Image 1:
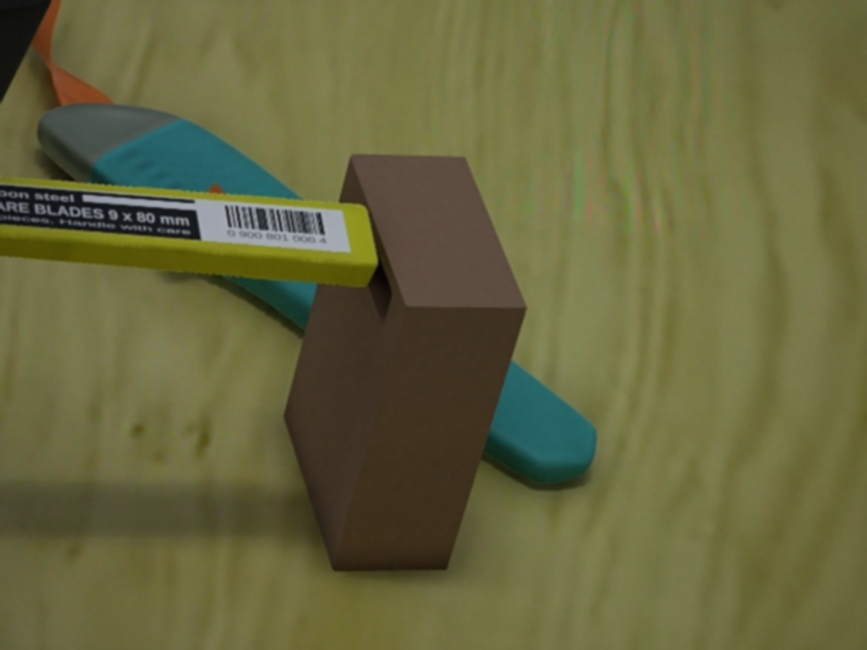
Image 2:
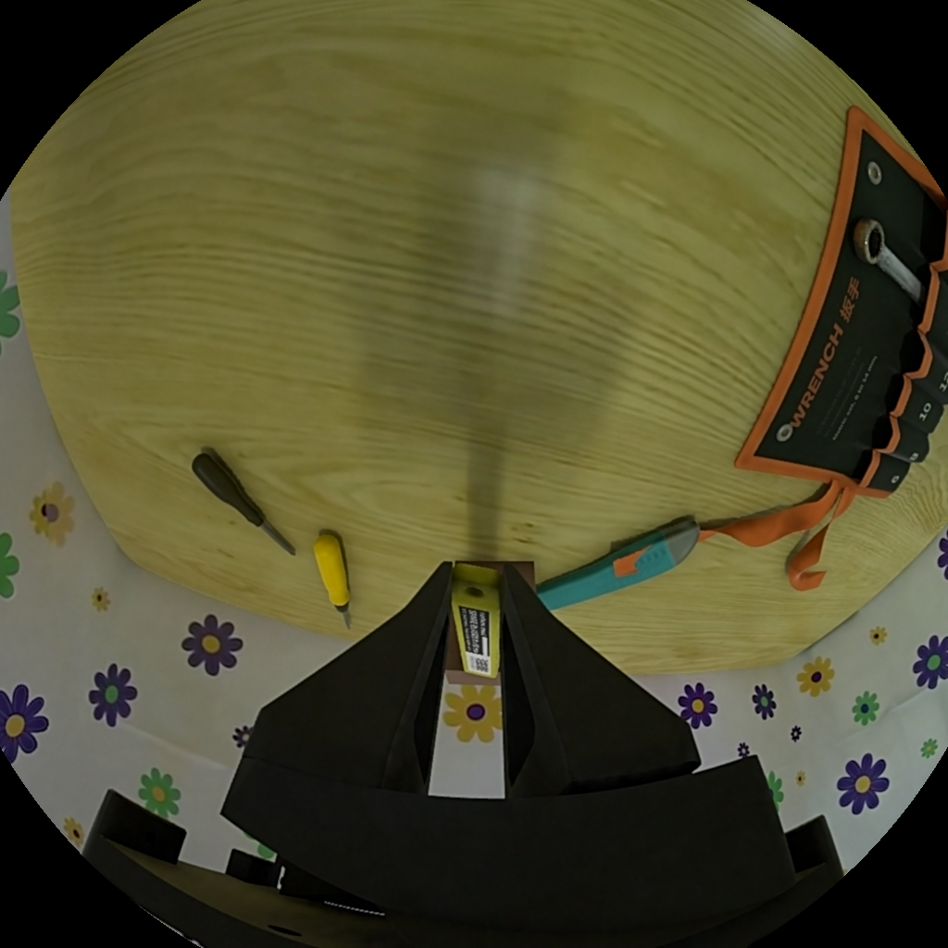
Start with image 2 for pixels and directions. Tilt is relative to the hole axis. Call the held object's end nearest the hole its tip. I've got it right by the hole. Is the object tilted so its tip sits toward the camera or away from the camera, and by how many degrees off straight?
Tip away from the camera, 4°
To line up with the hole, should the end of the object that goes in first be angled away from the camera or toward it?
toward
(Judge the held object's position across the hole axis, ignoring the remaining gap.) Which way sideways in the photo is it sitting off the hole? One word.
right
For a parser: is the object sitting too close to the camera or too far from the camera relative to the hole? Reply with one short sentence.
It is too close to the camera.
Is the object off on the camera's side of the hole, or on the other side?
the camera's side
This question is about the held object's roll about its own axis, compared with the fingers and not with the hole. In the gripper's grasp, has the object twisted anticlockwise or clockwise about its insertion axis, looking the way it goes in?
Clockwise
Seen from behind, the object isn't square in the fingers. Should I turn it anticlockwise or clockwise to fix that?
anticlockwise
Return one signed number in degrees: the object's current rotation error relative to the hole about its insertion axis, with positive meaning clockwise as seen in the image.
11
